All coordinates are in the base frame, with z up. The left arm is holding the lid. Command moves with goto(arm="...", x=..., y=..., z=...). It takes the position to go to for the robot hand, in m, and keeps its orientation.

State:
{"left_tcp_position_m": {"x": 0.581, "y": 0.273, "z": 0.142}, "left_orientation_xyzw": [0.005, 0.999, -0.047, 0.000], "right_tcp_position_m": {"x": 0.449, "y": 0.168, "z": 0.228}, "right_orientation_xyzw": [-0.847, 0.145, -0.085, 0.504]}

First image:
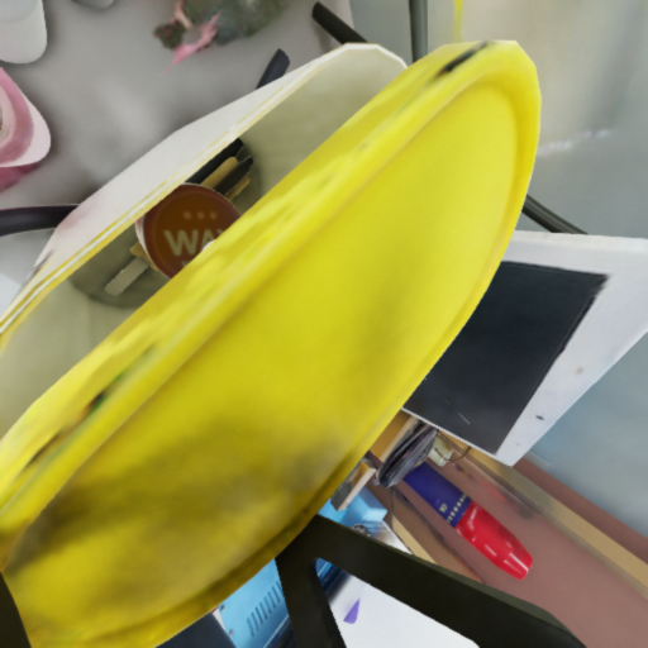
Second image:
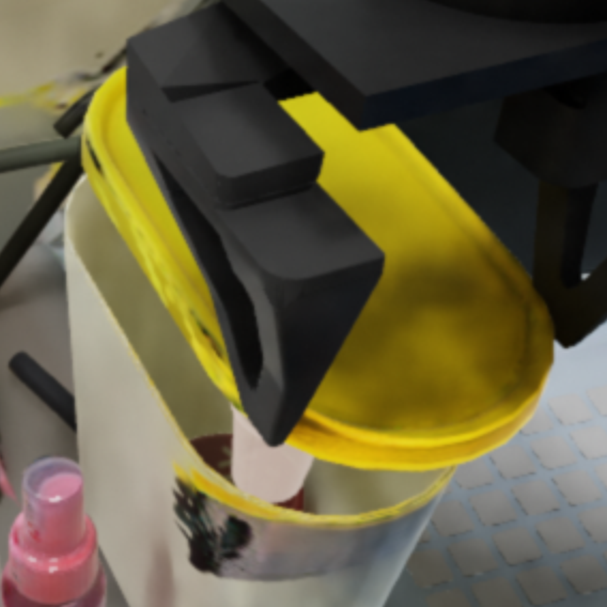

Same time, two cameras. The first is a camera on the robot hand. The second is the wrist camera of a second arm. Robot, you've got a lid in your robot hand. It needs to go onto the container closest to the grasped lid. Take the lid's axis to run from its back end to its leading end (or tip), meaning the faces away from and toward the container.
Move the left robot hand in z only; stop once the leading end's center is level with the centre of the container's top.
goto(arm="left", x=0.581, y=0.273, z=0.118)
